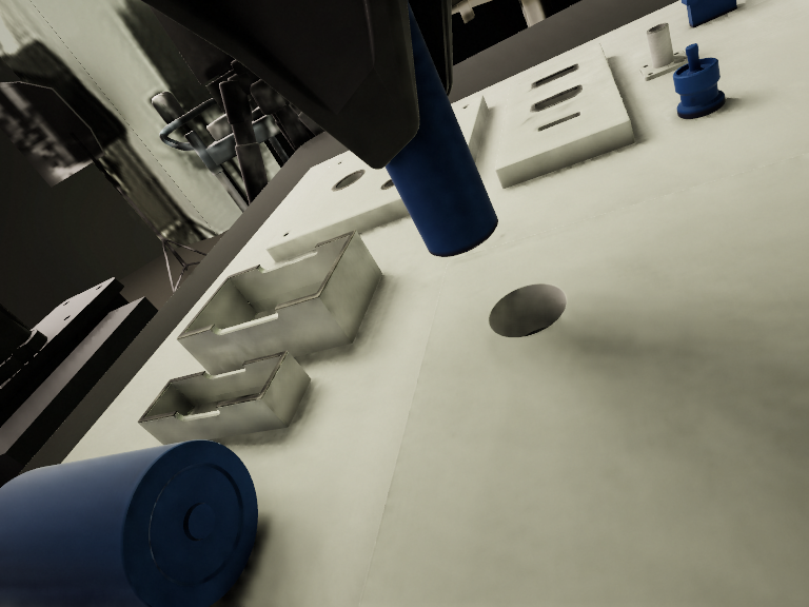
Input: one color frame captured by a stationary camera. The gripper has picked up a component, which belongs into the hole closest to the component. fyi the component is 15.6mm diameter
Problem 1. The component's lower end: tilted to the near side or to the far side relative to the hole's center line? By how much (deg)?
0°
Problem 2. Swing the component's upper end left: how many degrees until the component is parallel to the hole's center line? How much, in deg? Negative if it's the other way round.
1
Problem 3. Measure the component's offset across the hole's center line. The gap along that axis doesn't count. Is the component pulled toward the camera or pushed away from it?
pushed
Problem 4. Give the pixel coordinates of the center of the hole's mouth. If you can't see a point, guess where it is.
[526, 309]
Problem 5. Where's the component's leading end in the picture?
[463, 235]
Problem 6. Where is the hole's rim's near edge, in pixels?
[537, 331]
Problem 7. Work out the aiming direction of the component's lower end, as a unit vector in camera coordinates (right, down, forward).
[0.44, 0.75, 0.49]
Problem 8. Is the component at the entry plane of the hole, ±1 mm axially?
No
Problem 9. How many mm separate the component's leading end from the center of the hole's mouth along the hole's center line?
21.3 mm
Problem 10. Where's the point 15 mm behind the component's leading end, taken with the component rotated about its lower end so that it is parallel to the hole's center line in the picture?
[432, 172]
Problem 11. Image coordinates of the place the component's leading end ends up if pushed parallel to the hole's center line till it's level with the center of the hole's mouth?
[499, 310]
